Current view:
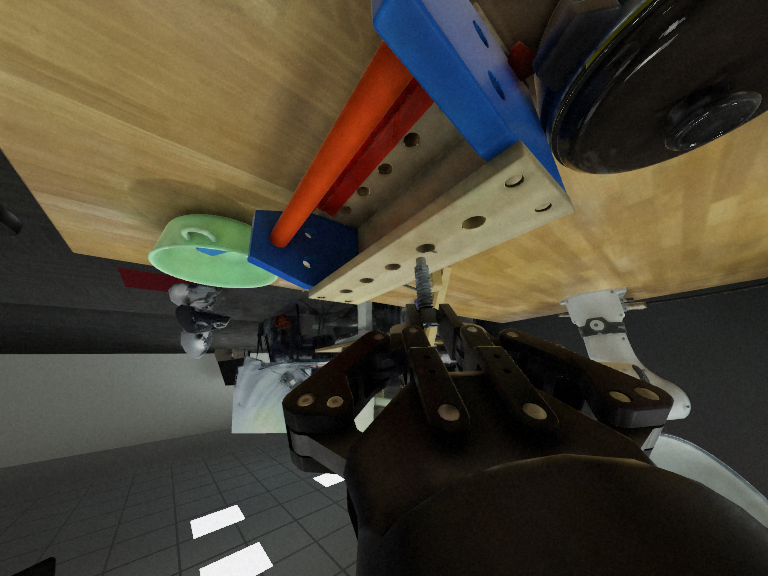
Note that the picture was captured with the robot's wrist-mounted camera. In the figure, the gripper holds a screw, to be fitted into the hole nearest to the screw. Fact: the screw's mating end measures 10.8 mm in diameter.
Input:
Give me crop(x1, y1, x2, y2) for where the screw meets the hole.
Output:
crop(370, 230, 470, 330)
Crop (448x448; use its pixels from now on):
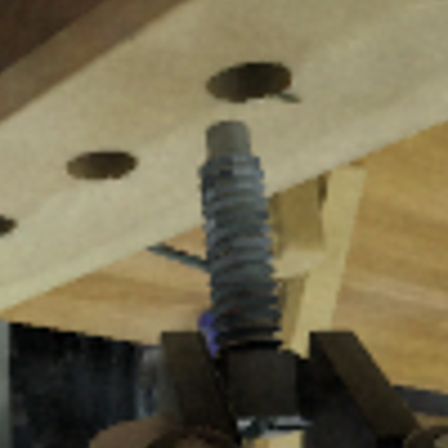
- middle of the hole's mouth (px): [249, 83]
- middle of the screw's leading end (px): [226, 128]
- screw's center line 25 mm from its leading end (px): [240, 267]
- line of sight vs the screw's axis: 64.7°
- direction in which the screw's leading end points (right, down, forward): [-0.04, -0.94, 0.33]
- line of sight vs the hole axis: 63.2°
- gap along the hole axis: 6.6 mm
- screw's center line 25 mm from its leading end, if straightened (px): [242, 268]
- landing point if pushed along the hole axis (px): [222, 93]
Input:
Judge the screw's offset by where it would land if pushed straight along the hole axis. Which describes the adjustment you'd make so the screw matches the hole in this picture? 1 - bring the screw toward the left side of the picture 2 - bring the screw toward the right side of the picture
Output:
2
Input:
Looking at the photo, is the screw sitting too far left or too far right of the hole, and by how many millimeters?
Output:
Too far left, 4.6 mm
